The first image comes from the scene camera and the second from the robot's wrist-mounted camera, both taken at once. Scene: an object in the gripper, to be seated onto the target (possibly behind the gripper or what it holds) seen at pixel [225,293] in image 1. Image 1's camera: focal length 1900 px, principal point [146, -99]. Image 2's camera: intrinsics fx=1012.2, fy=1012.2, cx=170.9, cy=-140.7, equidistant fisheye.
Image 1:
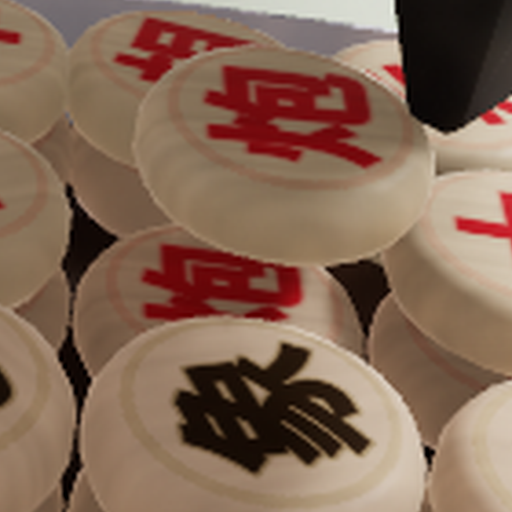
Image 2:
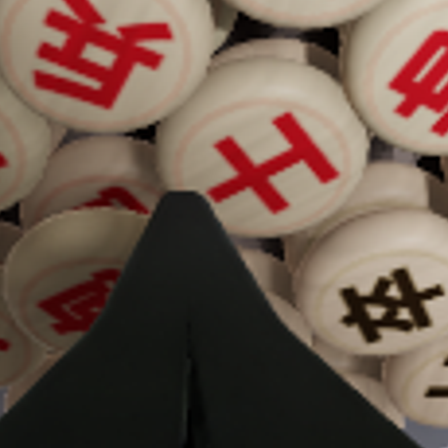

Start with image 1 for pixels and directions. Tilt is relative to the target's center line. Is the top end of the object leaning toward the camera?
Yes
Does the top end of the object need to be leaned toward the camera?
No
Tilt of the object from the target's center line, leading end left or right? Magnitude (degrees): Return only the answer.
right, 1°
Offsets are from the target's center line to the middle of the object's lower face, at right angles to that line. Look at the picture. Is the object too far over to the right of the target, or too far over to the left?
right
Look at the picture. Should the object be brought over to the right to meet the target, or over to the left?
left
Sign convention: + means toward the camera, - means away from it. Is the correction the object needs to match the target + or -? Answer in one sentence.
The correction is +.
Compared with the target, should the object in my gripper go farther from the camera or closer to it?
It should go closer to the camera.
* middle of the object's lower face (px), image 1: [276, 187]
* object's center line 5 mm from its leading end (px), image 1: [285, 141]
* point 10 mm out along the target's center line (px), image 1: [244, 200]
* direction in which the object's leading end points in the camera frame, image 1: [-0.12, 0.88, 0.46]
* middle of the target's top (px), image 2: [110, 234]
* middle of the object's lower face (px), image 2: [109, 266]
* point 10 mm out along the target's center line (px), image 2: [104, 285]
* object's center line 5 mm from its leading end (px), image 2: [107, 295]
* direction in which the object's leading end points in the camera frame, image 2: [0.01, -0.45, 0.89]
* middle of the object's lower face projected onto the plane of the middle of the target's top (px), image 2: [115, 214]
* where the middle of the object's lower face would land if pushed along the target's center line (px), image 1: [256, 281]
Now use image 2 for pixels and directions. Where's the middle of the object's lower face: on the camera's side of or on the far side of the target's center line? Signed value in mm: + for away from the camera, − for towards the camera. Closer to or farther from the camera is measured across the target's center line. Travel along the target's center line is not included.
-4
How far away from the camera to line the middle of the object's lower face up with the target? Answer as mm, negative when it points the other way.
+4
